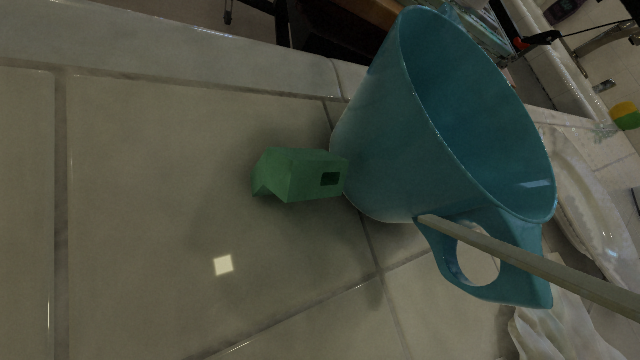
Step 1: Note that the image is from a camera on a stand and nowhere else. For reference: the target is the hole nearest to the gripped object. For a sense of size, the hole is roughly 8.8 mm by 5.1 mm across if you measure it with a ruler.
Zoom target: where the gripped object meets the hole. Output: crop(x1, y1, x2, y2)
crop(280, 50, 590, 360)
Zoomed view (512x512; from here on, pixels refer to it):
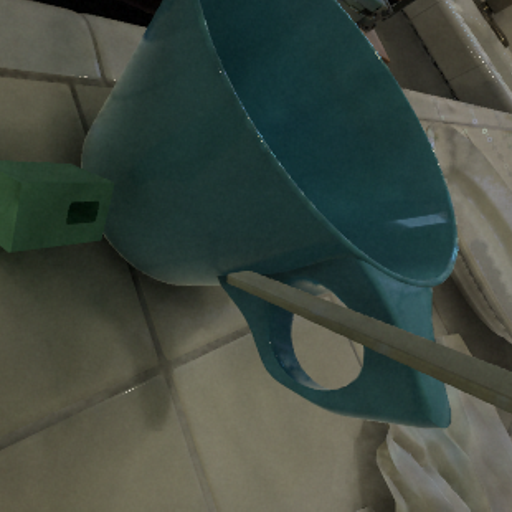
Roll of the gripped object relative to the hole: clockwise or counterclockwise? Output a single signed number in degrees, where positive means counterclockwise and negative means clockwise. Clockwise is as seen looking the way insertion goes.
9
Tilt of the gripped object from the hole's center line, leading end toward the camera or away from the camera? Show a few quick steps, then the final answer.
If it were straight, the gripped object would be seen about 70° from end-on
It's seen about 44° from end-on
Its tail end leans 70 - 44 = 26° toward the camera, so its leading end points away from the camera
Answer: Away
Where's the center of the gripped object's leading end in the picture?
(237, 276)
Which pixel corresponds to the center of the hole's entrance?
(83, 212)
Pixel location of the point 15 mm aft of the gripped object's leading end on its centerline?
(328, 315)
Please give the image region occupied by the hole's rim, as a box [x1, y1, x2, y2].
[65, 201, 100, 224]
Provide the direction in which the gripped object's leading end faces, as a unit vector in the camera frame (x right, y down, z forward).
[-0.28, -0.15, 0.95]
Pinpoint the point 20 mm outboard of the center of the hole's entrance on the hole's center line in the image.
(154, 251)
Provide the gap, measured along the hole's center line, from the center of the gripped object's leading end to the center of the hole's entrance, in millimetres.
34.5 mm
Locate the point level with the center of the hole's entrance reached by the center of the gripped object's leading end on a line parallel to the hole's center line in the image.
(90, 201)
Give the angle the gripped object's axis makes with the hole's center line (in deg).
26°
